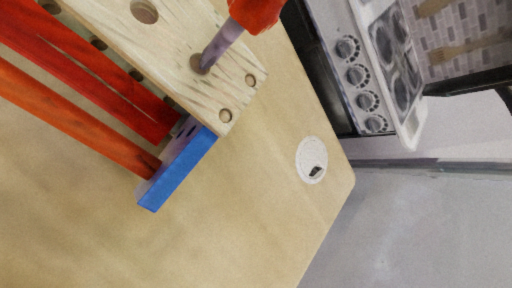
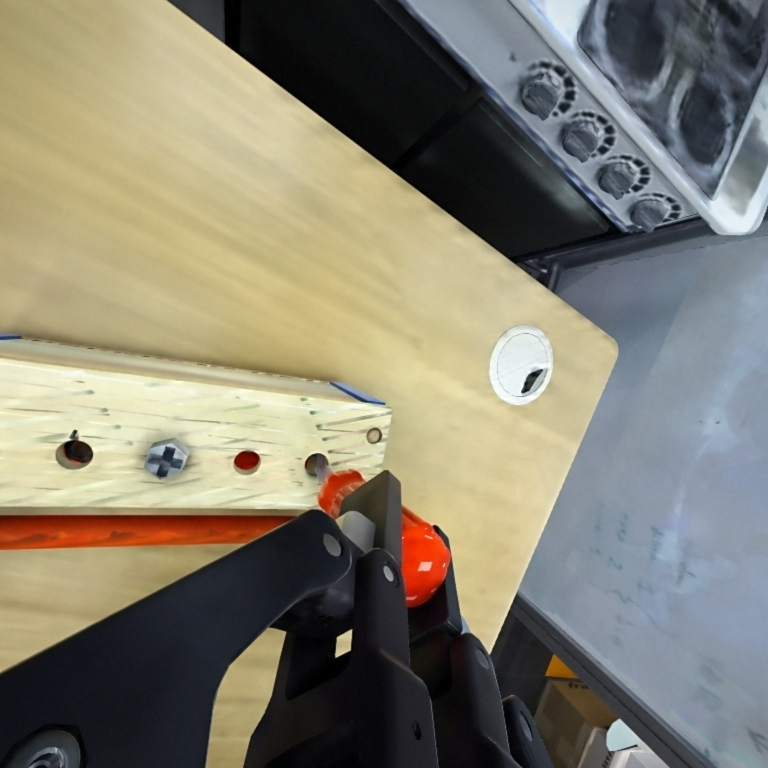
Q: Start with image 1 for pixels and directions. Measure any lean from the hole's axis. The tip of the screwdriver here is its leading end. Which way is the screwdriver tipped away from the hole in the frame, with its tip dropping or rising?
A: dropping
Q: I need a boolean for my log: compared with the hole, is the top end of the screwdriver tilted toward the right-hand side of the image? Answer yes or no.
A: yes
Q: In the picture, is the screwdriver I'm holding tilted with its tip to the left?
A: Yes
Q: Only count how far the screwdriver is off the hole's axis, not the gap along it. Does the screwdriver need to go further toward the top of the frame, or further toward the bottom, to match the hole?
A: Further toward the top
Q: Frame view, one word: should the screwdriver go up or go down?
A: up
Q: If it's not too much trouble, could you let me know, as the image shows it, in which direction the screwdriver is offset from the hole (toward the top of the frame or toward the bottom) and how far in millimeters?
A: Toward the bottom of the frame, 2.8 mm
